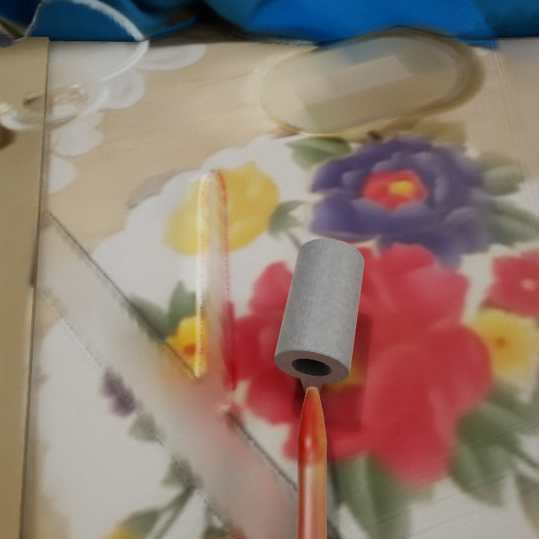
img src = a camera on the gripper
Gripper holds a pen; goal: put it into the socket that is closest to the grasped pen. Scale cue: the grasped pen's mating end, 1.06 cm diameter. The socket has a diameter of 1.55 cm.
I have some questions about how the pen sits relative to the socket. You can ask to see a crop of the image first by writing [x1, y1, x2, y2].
[200, 300, 410, 510]
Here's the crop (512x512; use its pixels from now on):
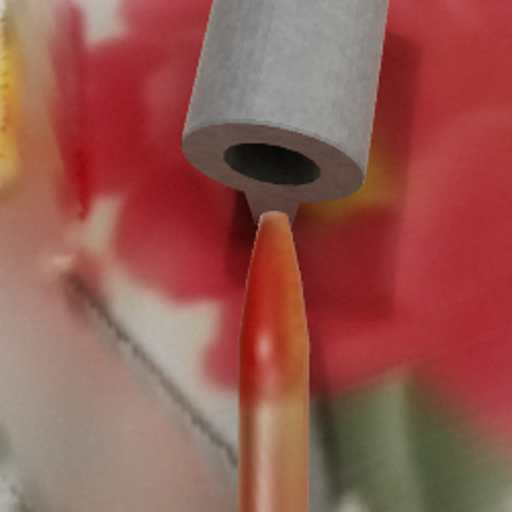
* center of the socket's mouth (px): (271, 164)
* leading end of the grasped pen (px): (274, 216)
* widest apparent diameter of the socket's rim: 99 px
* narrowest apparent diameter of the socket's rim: 38 px
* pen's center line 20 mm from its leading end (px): (273, 345)
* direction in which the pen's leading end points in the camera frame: [0.06, -0.81, 0.58]
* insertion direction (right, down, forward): [0.21, -0.82, 0.54]
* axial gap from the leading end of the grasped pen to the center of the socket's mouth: 6.7 mm
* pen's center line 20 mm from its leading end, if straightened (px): (252, 344)
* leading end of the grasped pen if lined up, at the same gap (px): (264, 204)
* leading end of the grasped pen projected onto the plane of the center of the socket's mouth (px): (281, 176)
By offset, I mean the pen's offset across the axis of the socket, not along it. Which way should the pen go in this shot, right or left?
It should go left.
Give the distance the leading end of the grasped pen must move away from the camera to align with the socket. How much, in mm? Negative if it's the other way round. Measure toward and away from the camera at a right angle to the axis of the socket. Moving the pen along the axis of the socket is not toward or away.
-4.1
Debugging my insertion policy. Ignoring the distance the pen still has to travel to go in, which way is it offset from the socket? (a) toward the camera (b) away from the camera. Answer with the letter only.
b
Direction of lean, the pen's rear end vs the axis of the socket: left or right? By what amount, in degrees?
9° right
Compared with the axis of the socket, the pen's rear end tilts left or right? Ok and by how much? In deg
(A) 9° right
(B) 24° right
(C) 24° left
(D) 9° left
A
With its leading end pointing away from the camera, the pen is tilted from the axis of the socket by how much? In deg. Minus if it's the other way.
2
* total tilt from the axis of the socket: 9°
